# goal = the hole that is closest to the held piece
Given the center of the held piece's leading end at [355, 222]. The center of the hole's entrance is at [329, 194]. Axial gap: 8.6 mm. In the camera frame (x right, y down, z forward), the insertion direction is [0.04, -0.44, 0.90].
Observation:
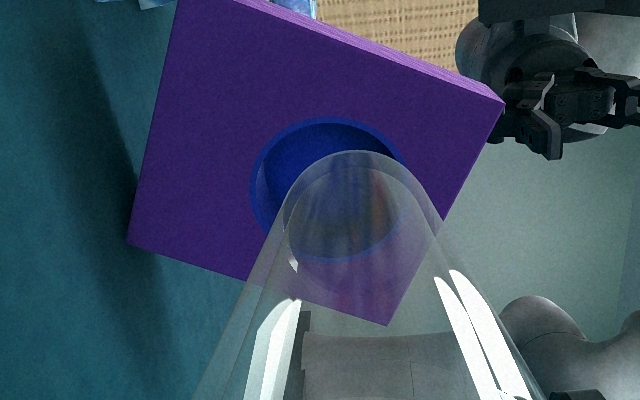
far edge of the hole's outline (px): [329, 257]
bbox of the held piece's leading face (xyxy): [283, 150, 429, 289]
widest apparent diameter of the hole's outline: 149 px
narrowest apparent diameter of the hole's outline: 134 px
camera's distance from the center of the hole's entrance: 23.6 cm
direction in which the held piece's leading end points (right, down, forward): [0.05, -0.26, 0.96]
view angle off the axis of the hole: 25.4°
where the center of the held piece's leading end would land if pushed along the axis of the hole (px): [355, 213]
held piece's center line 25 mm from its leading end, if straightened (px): [357, 251]
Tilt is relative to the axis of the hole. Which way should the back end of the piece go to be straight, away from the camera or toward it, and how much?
Away from the camera, 10.7 degrees.
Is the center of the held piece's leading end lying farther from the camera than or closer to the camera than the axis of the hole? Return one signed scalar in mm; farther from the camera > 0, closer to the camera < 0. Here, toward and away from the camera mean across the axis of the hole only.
9.5
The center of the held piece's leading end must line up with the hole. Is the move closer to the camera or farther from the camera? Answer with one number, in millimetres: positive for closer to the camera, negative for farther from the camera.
9.5
